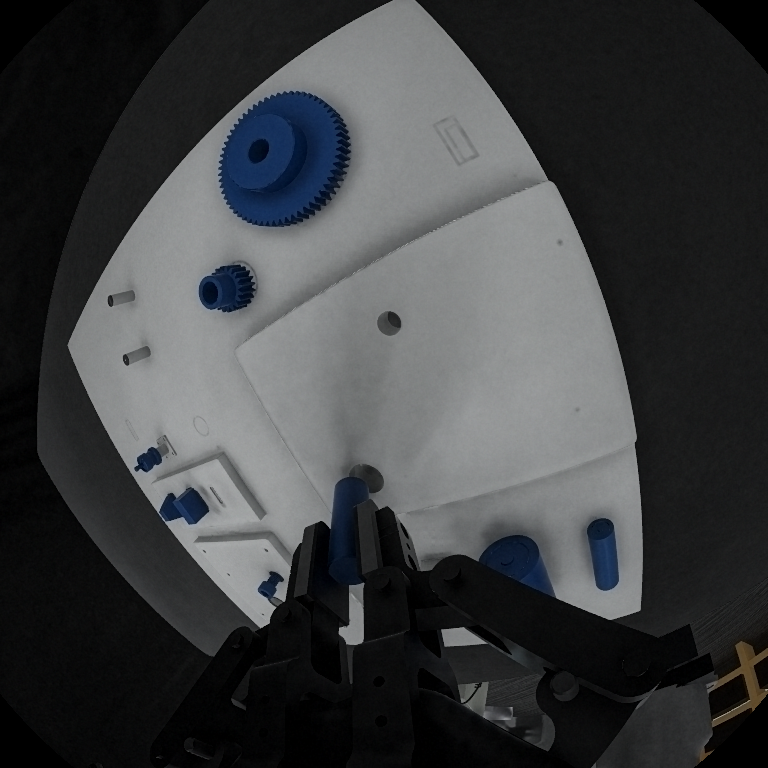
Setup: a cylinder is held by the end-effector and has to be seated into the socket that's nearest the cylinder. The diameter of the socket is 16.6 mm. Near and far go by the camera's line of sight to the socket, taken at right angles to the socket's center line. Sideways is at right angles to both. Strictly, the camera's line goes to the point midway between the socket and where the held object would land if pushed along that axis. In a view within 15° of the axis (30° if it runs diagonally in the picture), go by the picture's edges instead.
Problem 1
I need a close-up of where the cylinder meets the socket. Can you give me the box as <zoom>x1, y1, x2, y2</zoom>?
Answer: <zoom>260, 430, 430, 600</zoom>
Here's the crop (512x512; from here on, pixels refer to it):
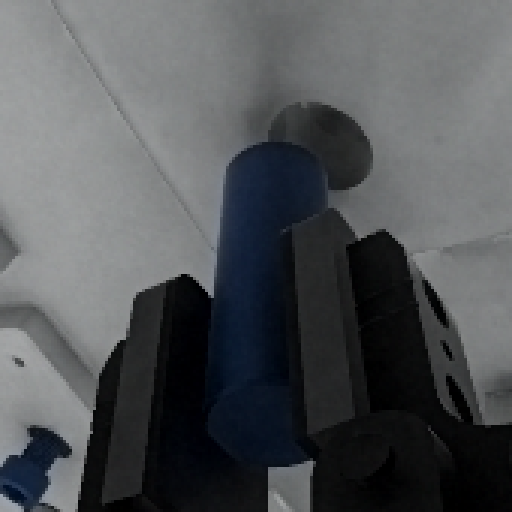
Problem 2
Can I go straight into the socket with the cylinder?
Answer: No. Tilt the cylinder's back end 17° left and 13° away from the camera, pivoting on its leading end. Move the cylinder 3 mm right and 5 mm toward the camera. Then push it straight in.
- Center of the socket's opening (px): [320, 148]
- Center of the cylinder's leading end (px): [276, 182]
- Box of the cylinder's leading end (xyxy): [224, 139, 328, 223]
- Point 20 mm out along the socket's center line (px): [273, 230]
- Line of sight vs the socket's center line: 42°
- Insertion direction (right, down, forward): [0.28, -0.36, 0.89]
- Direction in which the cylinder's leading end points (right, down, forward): [-0.07, -0.30, 0.95]
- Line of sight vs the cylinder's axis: 35°
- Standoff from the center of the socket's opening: 6 mm
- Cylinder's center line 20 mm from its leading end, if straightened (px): [224, 267]
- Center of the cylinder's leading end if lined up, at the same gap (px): [307, 171]
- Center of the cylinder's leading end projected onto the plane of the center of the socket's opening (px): [289, 159]
